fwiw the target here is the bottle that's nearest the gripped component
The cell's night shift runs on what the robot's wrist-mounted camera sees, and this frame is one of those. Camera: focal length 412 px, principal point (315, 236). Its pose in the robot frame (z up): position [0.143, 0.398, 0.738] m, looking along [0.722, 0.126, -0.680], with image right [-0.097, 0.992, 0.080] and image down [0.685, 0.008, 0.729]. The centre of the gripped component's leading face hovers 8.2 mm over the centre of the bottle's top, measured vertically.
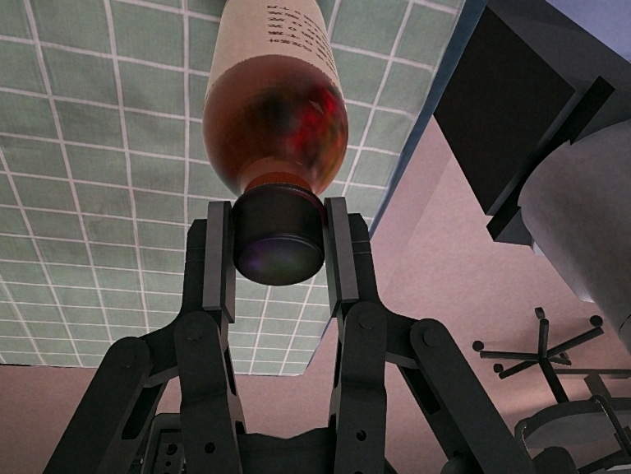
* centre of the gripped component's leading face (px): (278, 216)
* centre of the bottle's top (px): (278, 199)
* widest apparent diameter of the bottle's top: 71 px
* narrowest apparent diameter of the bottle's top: 53 px
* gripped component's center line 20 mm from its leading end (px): (279, 261)
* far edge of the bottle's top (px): (279, 225)
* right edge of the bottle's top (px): (314, 199)
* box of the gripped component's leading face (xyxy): [231, 182, 325, 244]
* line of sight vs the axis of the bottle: 42 degrees
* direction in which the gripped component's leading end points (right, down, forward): [-0.06, -0.78, 0.62]
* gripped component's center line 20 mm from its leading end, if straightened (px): (280, 258)
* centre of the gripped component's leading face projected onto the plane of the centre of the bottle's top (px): (278, 200)
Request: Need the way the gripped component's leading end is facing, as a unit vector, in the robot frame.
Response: [-0.08, 0.01, -1.00]
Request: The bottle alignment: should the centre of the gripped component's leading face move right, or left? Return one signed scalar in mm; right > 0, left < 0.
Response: 0
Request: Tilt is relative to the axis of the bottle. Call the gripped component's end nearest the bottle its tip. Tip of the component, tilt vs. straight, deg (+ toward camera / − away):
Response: 4°
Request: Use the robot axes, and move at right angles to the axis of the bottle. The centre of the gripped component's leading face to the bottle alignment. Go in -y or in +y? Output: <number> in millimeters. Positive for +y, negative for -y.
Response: 0
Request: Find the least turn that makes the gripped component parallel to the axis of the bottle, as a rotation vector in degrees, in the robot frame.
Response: [-1, -4, 0]
